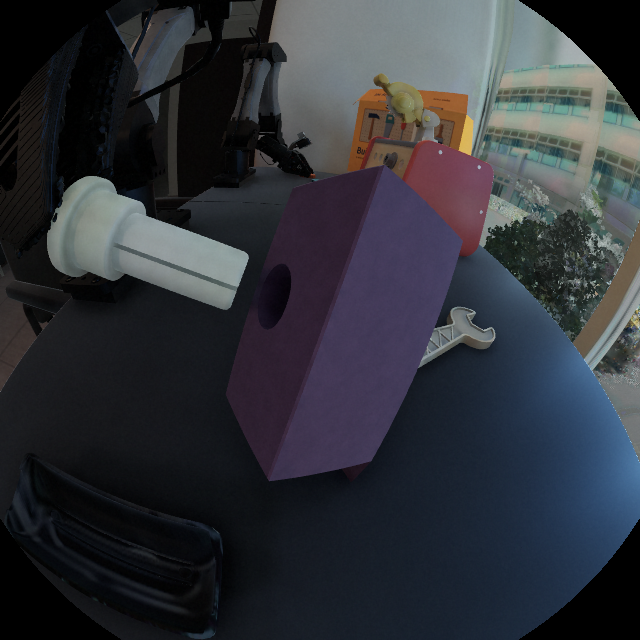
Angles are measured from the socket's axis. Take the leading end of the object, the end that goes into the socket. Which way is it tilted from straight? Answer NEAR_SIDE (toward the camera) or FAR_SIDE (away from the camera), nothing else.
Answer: NEAR_SIDE

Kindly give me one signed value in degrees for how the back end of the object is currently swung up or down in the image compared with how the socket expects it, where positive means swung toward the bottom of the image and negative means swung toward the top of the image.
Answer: -5°

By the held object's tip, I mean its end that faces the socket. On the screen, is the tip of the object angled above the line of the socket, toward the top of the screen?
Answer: No

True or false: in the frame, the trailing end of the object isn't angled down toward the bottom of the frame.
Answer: True

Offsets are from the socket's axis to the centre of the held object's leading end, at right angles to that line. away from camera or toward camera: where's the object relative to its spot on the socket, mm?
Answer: toward camera, 10.6 mm

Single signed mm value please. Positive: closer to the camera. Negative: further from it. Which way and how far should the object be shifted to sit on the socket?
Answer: -10.6

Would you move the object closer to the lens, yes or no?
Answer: No
